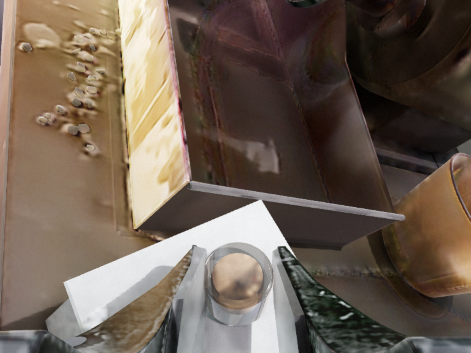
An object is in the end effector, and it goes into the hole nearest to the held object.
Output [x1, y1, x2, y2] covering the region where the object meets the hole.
[150, 173, 330, 353]
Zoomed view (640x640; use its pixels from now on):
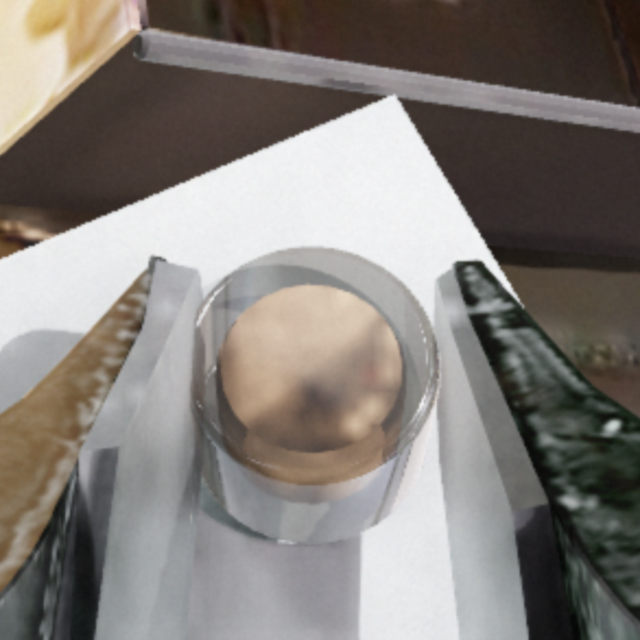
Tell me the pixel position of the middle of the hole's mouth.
(286, 397)
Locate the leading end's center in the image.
(310, 426)
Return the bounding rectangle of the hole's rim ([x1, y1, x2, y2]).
[146, 264, 422, 543]
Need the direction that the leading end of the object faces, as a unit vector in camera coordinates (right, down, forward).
[-0.01, 0.62, 0.78]
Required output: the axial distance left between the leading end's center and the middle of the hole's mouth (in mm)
3.7
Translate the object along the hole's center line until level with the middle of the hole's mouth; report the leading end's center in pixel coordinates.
(302, 435)
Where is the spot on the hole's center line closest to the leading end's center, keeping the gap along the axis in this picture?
(293, 387)
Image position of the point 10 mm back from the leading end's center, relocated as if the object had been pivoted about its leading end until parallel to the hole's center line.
(330, 399)
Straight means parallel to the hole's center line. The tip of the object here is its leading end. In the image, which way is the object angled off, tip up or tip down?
Tip down
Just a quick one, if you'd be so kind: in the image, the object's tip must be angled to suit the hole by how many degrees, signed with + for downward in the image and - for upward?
-8°
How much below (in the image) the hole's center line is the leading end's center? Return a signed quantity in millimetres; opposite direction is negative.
+4.0
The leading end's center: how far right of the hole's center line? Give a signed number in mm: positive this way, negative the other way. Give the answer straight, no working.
+1.7
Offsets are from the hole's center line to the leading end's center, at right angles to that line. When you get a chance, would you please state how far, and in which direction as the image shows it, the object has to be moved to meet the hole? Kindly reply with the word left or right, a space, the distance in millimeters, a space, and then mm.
left 1.7 mm
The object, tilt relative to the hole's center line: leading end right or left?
right
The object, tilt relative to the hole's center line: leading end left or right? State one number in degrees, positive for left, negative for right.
-11
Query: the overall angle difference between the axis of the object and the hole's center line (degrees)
13
